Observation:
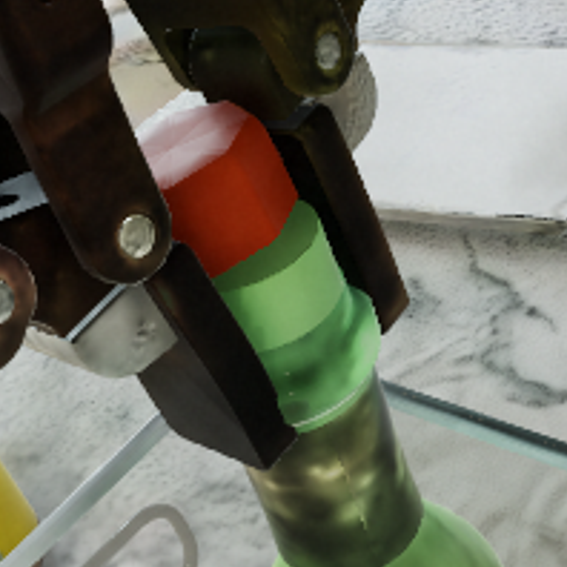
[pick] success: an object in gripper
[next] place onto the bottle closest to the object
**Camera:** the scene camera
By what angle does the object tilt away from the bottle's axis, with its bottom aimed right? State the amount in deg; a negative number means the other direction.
6

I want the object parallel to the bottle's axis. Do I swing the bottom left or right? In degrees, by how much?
left, 6 degrees

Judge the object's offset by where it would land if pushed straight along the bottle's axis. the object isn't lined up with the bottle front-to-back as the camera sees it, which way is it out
back, away from the camera
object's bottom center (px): (213, 227)
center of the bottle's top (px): (240, 240)
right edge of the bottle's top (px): (316, 210)
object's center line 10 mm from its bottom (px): (181, 169)
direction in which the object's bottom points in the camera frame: [0.42, 0.74, 0.53]
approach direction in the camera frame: [0.33, 0.76, 0.56]
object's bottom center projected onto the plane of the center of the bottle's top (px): (217, 236)
